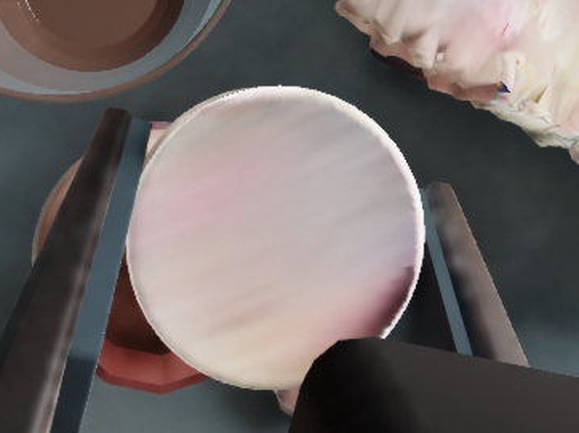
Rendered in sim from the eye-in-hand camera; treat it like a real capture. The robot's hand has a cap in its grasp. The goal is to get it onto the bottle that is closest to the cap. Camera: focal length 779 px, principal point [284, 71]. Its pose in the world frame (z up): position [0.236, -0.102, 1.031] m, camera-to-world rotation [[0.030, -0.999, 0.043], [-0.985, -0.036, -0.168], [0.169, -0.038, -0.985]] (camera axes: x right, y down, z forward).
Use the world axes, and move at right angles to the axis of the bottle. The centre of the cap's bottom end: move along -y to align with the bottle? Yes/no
No
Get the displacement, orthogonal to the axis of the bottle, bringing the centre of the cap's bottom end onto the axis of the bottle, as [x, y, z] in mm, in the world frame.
[-11.8, 14.8, 0.0]
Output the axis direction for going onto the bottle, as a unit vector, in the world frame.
[0.00, 0.00, -1.00]
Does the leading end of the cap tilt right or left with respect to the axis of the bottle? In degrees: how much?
0°
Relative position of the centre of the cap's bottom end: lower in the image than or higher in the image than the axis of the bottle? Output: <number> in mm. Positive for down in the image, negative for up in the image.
-11.3
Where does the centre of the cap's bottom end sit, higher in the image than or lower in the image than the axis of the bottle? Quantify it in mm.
11.3 mm higher
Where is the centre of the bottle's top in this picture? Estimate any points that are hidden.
[162, 283]
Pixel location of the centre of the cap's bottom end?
[261, 216]
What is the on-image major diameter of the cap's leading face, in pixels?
263
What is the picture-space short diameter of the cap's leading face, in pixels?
253
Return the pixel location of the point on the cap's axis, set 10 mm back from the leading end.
[271, 227]
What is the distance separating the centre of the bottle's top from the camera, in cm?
13.2 cm
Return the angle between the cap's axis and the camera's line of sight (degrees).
12
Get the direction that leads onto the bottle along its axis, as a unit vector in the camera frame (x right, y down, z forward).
[-0.17, 0.04, 0.98]
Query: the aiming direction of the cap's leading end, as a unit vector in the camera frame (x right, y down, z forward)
[-0.17, 0.03, 0.98]
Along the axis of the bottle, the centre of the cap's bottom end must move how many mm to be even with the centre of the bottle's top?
Hard to tell from nearly end-on: roughly 0 to 13 mm. A look from the side would help.
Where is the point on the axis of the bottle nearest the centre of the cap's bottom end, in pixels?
[163, 293]
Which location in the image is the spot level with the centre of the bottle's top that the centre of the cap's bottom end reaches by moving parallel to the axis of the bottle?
[256, 211]
